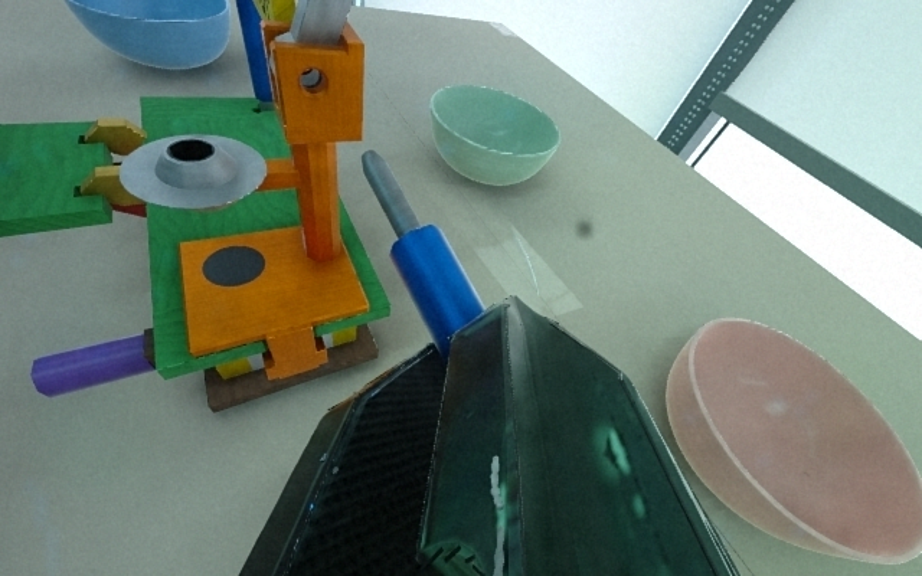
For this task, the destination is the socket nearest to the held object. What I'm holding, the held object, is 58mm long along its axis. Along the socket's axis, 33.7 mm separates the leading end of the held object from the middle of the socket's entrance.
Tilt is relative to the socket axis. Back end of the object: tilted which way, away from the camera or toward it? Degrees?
Away from the camera, 16°
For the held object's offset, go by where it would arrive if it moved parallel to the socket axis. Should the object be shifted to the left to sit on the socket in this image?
Yes
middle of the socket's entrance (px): (313, 82)
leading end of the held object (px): (368, 154)
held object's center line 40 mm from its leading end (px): (447, 302)
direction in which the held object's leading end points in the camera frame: [-0.47, -0.86, 0.20]
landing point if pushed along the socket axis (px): (328, 83)
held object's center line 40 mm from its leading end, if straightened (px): (440, 283)
